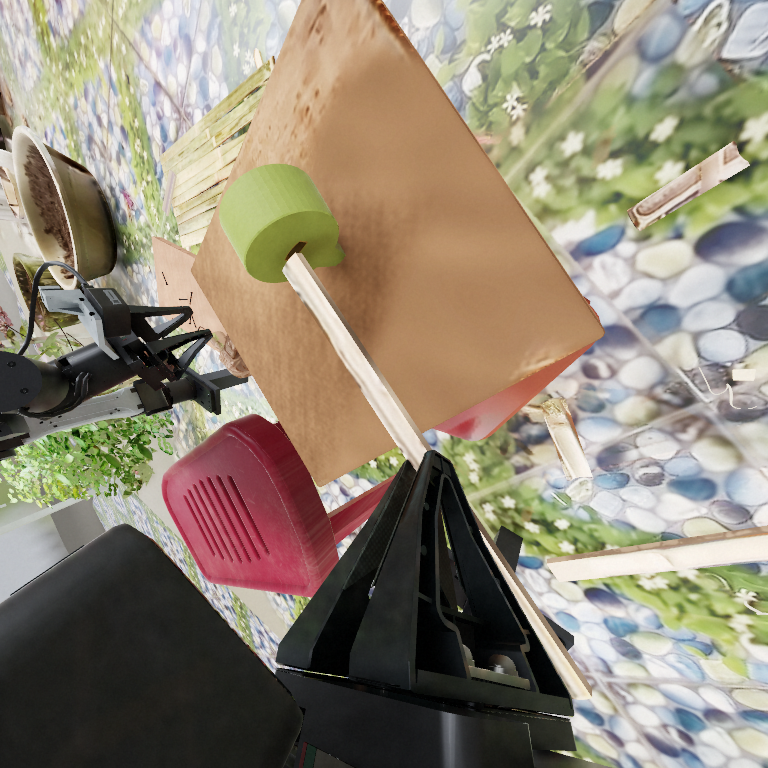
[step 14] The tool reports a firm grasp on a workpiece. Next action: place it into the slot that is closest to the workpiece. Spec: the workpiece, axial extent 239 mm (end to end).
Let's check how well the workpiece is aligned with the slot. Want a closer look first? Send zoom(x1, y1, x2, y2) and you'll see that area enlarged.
zoom(210, 210, 350, 350)
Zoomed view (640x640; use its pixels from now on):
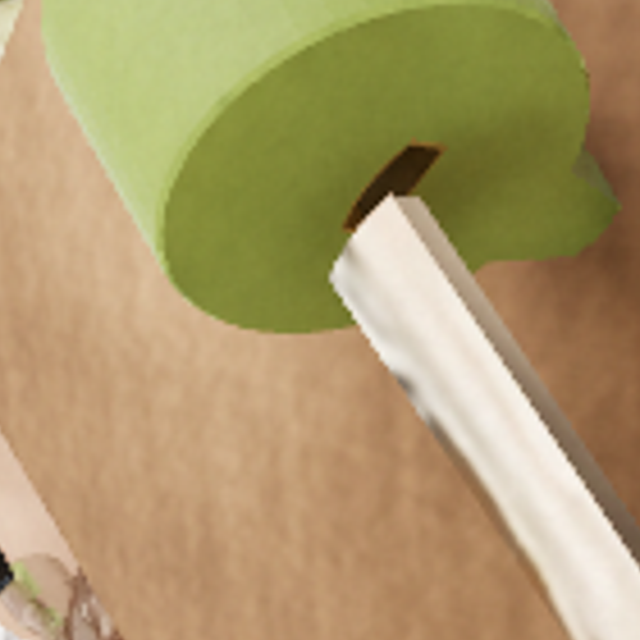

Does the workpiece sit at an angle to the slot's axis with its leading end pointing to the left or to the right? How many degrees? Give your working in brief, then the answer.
Leading end at (369, 239)
30 mm back along its center line: (523, 470)
If it were straight, that would be at (508, 479)
The difference has a component of 17.2 px to the right
At about 9.51 px/mm, that's 17.2 / 9.51 = 1.8 mm
Its back end leans asin(1.8 / 30) = 3° that way, so its leading end points to the left
So: 3 degrees left

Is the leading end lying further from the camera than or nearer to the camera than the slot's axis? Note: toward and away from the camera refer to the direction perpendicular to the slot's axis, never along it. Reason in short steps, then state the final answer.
Leading end at (369, 239), slot at (388, 189)
Gap along the axis ≈ 6.0 mm
Pushed straight in, it lands at (341, 191)
Its miss has a component of 20.1 px nearer to the camera
Scale that way ≈ 5.62 px/mm
Offset = 20.1 / 5.62 = 3.6 mm
So: nearer

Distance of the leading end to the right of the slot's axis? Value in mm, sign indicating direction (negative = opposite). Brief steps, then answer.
Leading end at (369, 239), slot at (388, 189)
Gap along the axis ≈ 6.0 mm
Pushed straight in, it lands at (341, 191)
Its miss has a component of 42.0 px to the left
Scale that way ≈ 9.27 px/mm
Offset = 42.0 / 9.27 = 4.5 mm
So: -4.5
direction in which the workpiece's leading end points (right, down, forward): [-0.55, -0.83, 0.04]
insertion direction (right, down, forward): [-0.50, -0.86, 0.05]
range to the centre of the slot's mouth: 16.6 cm
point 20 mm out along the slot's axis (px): (478, 343)
